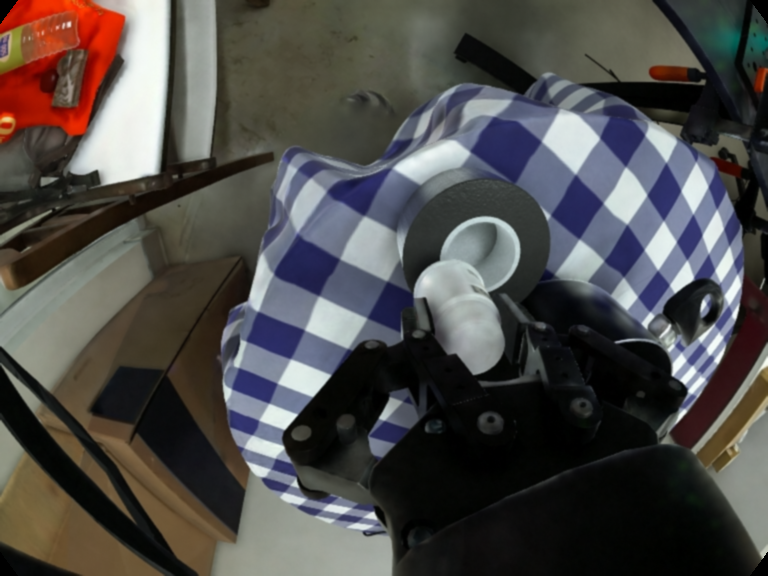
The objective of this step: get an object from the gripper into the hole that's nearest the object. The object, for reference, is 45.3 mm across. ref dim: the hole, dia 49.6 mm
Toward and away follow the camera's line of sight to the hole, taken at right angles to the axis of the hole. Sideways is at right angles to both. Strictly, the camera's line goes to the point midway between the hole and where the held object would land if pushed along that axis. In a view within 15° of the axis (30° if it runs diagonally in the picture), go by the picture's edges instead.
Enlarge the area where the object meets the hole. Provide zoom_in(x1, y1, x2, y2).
zoom_in(330, 210, 580, 460)
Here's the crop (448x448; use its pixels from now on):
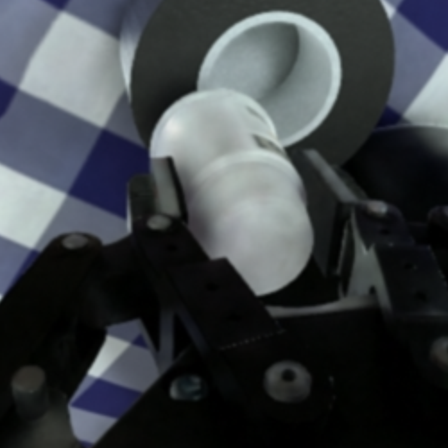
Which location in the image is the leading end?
(213, 149)
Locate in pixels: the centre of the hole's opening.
(271, 85)
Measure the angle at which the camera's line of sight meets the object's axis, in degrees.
23°
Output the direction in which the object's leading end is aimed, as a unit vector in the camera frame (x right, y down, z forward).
[0.02, -0.34, 0.94]
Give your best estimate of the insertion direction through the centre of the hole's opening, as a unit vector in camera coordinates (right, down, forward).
[-0.04, -0.50, 0.87]
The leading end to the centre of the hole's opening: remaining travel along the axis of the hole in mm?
16 mm
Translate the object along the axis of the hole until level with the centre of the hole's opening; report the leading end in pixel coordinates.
(204, 127)
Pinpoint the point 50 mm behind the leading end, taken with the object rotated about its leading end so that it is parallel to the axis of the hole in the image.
(250, 240)
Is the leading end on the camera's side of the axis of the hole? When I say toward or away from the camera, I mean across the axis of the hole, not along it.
no
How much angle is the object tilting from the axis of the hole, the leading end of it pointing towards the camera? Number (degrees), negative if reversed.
-10
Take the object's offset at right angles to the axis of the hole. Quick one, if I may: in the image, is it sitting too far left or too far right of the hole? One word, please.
left
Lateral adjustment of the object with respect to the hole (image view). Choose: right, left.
Right
